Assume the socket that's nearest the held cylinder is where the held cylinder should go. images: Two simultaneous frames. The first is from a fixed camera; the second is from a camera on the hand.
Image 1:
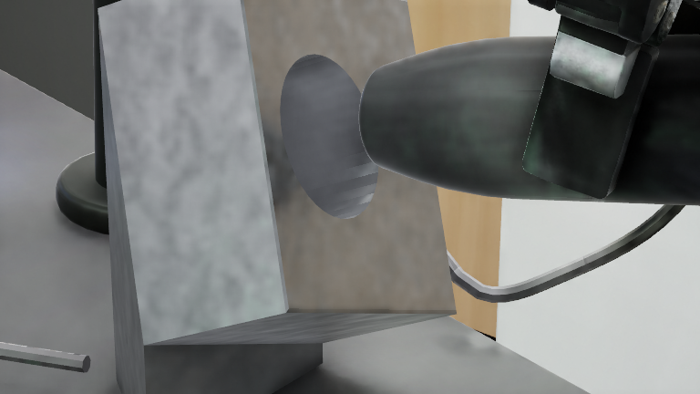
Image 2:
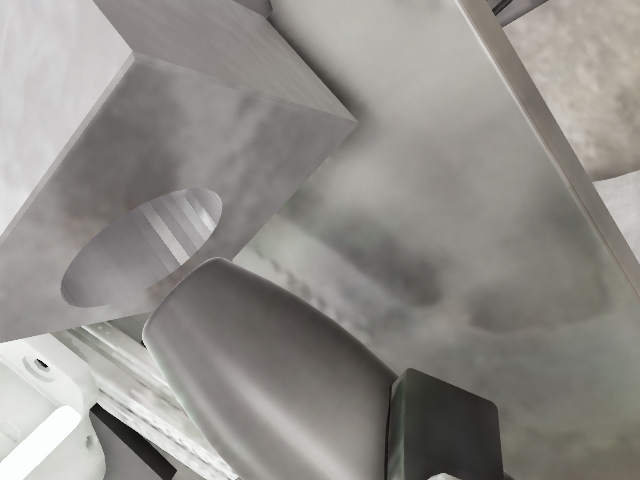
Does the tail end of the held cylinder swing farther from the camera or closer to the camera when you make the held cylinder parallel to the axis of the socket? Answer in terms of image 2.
closer
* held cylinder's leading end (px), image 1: (380, 116)
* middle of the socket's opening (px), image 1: (330, 136)
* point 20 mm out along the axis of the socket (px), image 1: (396, 117)
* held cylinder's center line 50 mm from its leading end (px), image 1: (564, 118)
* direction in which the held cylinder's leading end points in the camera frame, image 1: [-0.87, -0.02, 0.49]
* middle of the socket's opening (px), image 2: (146, 250)
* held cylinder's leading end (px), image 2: (179, 294)
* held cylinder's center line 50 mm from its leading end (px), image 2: (345, 447)
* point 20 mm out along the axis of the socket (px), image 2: (194, 316)
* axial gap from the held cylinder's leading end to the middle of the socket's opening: 14 mm
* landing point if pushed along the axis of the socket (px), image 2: (145, 246)
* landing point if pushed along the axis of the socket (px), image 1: (333, 129)
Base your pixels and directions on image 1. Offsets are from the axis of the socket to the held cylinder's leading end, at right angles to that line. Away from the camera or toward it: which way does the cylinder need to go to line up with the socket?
toward
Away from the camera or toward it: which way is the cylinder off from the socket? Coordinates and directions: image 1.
away
